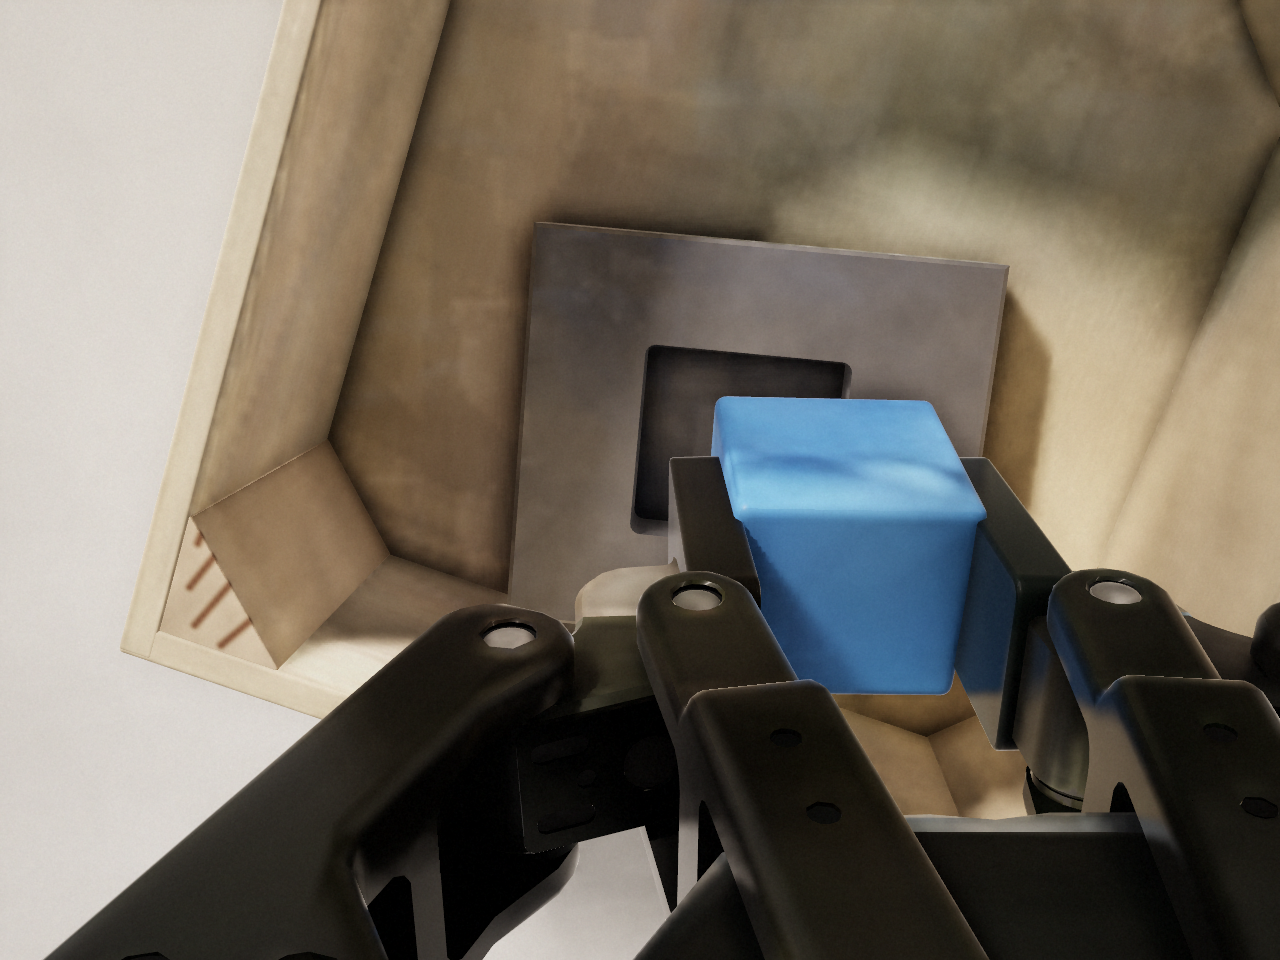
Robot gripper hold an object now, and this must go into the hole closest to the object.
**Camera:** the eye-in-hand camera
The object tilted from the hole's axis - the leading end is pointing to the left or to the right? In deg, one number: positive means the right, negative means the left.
-5

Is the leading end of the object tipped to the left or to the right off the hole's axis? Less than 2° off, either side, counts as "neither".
Left

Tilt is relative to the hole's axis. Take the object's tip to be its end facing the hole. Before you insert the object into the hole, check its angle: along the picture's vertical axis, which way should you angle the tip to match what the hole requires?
Down

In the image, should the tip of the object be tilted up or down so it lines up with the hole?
down

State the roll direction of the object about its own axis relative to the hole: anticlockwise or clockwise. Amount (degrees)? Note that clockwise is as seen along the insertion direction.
Anticlockwise, 2°

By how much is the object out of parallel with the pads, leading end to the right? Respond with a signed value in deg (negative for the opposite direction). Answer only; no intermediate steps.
0

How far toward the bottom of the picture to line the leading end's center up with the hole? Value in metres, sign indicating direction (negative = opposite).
-0.0027

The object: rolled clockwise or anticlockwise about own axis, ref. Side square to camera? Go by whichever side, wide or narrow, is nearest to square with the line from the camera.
Clockwise

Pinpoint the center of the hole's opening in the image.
(739, 449)

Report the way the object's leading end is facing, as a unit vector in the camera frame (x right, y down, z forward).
[-0.04, -0.50, 0.86]

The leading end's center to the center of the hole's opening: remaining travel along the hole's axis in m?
Unclear from nearly end-on: roughly 0.0080 to 0.0280 m. A look from the side would help.

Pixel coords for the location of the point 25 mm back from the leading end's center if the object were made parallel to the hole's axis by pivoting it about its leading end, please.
(828, 526)
